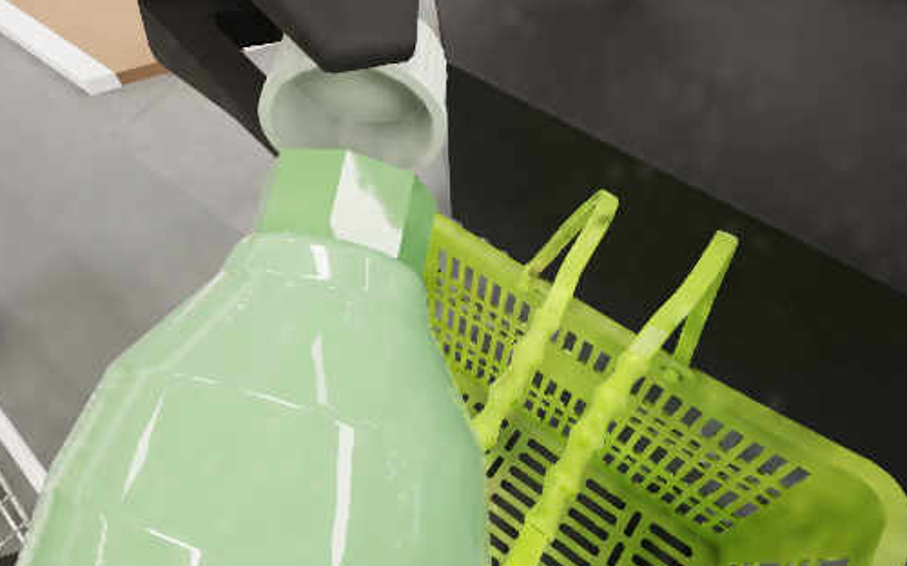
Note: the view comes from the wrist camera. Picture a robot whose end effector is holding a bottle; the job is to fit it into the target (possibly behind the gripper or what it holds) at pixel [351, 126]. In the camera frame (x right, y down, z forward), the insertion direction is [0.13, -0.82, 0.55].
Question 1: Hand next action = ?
Swing the bottle's back end 4° right and 16° toward the camera, pivoting on its leading end. Shift the bottle 2 mm left and 3 mm away from the camera. Then push it straight in.
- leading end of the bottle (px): [351, 185]
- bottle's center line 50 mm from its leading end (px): [269, 530]
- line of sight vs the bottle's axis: 70°
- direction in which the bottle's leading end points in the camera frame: [0.22, -0.93, 0.30]
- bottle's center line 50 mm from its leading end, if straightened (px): [292, 537]
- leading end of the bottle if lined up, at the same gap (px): [339, 194]
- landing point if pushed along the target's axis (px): [362, 116]
